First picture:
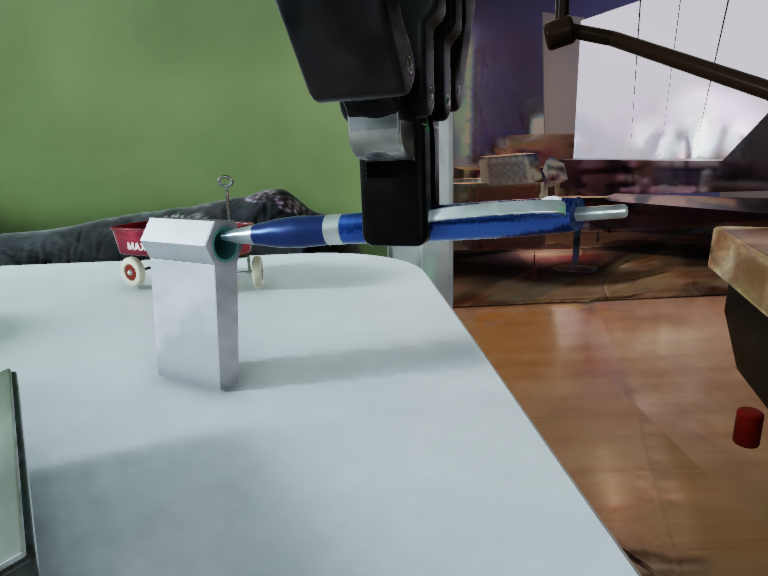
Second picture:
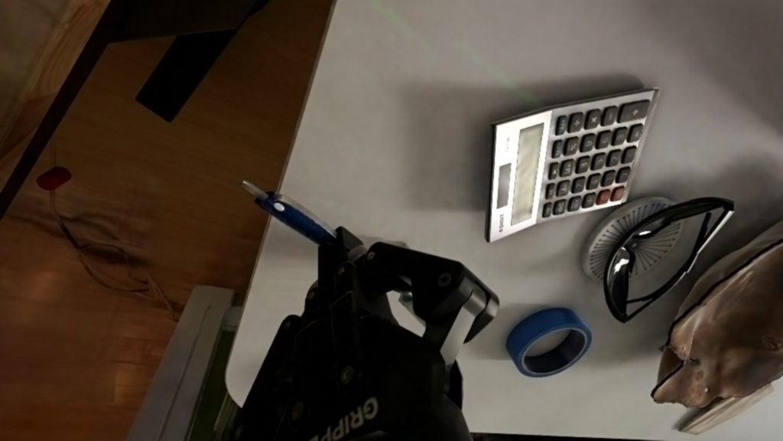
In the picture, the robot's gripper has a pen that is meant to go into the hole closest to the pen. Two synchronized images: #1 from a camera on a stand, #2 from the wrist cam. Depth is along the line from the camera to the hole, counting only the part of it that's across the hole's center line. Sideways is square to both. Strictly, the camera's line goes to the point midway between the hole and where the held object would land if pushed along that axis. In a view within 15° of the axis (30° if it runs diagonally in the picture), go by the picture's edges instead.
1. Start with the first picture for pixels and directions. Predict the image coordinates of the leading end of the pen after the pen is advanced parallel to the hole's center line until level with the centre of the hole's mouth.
(221, 236)
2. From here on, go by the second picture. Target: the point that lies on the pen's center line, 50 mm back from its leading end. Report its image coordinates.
(366, 265)
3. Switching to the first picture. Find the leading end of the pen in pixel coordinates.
(222, 236)
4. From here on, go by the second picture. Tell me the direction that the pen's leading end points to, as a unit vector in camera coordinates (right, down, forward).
[0.64, 0.52, 0.57]
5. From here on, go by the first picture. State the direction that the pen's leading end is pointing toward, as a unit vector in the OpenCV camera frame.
[-0.94, 0.02, 0.35]
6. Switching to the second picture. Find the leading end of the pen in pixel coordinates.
(412, 295)
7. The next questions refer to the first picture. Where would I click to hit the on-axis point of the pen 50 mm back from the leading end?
(341, 229)
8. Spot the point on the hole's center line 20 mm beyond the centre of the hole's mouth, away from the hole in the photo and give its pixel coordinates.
(266, 247)
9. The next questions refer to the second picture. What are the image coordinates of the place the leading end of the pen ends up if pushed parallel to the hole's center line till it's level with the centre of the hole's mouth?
(412, 296)
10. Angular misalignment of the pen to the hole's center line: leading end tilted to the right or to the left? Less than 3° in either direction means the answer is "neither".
right
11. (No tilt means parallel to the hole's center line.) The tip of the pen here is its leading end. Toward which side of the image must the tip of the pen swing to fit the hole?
Left
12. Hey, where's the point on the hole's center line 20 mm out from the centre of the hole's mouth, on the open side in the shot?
(395, 278)
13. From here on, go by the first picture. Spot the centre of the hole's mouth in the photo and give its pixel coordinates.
(225, 244)
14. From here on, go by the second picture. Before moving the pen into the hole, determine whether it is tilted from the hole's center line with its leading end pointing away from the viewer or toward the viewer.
away
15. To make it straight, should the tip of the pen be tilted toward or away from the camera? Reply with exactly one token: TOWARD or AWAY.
TOWARD
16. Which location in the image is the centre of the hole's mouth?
(409, 294)
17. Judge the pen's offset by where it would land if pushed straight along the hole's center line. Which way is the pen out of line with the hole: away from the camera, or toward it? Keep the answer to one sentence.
It is out of line toward the camera.
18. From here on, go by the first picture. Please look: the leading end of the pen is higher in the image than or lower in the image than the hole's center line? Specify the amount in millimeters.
higher, 2.7 mm
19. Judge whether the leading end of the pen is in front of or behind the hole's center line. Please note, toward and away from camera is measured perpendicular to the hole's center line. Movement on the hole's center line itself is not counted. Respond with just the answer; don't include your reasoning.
in front
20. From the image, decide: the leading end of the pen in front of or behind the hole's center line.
in front
